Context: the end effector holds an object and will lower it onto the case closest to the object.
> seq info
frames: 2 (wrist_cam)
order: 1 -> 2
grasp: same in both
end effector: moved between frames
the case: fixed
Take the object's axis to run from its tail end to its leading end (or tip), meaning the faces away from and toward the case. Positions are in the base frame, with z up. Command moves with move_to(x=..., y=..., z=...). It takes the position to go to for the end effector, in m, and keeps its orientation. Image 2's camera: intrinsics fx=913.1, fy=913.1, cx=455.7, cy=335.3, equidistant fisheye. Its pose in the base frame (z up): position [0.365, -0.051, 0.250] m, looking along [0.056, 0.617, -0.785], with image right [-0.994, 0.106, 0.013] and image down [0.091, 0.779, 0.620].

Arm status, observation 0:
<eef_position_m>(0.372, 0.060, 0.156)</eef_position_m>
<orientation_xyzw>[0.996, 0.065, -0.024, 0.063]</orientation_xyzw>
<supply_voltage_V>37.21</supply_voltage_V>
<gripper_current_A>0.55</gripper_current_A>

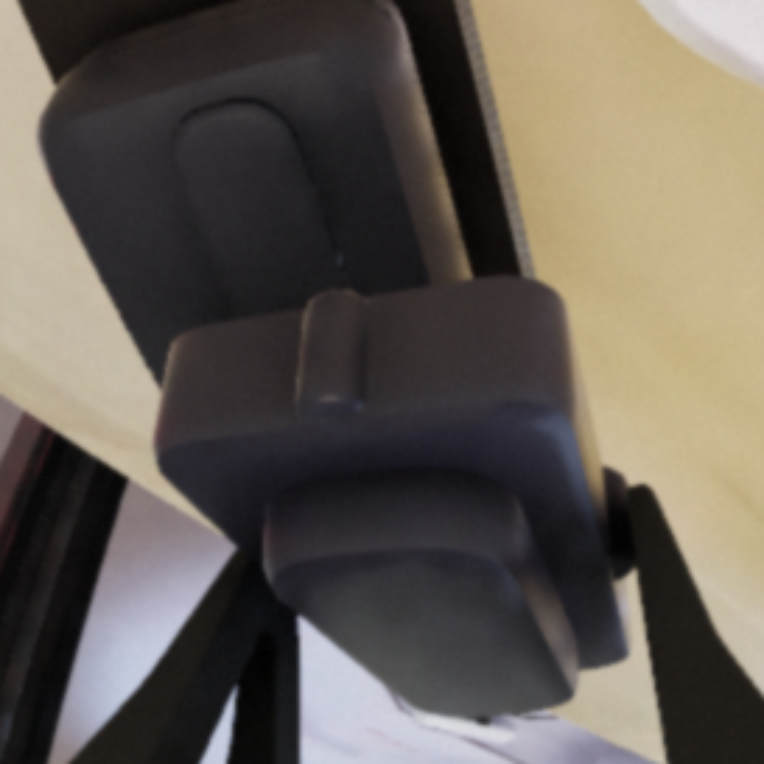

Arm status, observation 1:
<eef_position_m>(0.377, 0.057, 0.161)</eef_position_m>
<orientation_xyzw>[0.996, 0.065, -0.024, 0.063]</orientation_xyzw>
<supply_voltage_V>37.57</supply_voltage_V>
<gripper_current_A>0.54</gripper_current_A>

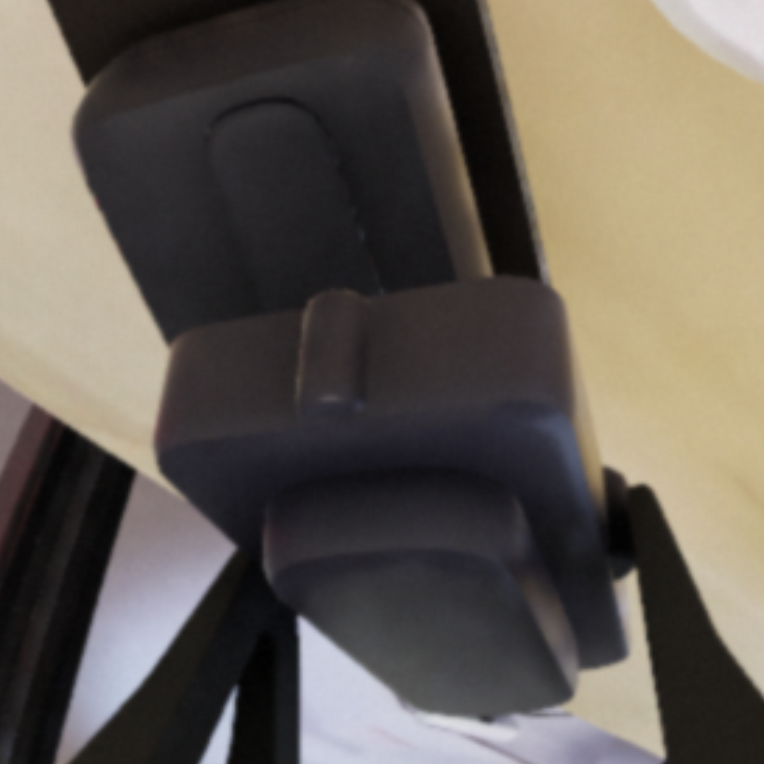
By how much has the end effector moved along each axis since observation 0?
(0.005, -0.003, 0.005)
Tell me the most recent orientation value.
[0.996, 0.065, -0.024, 0.063]
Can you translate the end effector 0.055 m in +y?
move_to(x=0.377, y=0.112, z=0.161)
